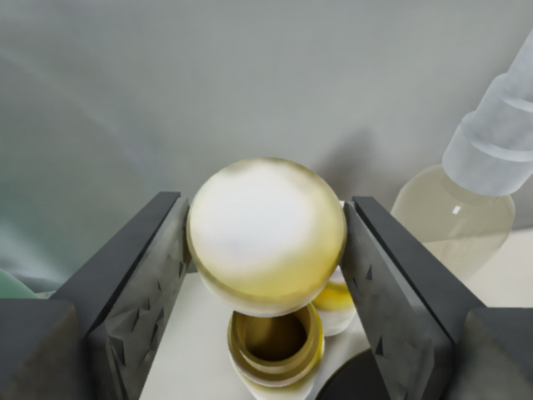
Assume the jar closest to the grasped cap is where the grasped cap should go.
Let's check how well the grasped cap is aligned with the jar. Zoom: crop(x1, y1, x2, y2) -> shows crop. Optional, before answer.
crop(140, 70, 470, 400)
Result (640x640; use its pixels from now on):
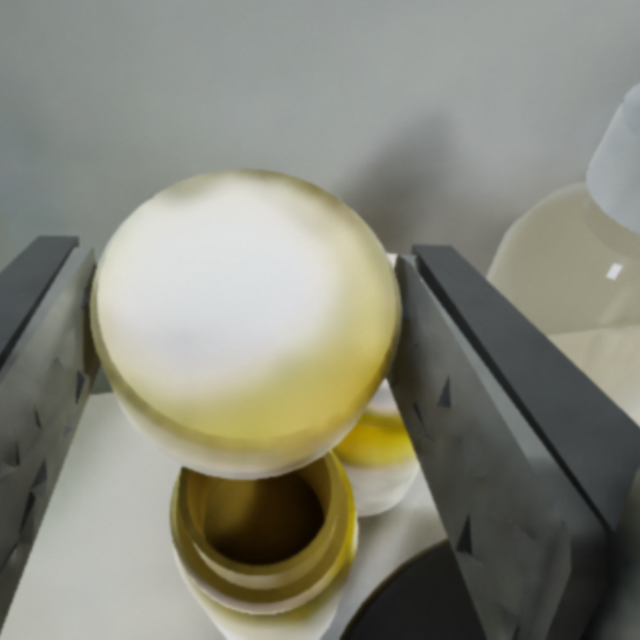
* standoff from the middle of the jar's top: 37.2 mm
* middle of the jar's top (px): (258, 485)
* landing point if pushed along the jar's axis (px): (257, 453)
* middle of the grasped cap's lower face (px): (243, 340)
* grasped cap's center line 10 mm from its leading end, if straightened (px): (236, 293)
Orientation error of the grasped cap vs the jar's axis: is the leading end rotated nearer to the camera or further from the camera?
further
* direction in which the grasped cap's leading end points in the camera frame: [-0.03, 0.49, 0.87]
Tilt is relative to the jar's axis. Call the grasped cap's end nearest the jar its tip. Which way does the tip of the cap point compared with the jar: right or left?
Left
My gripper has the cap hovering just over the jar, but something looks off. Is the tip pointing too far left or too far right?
Too far left.
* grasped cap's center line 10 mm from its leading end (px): (246, 305)
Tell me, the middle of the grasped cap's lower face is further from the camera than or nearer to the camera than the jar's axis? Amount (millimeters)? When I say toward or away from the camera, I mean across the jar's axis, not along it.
further, 5.3 mm
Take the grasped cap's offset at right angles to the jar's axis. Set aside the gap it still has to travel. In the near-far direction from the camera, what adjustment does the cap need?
Move it nearer the camera.
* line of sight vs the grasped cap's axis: 21°
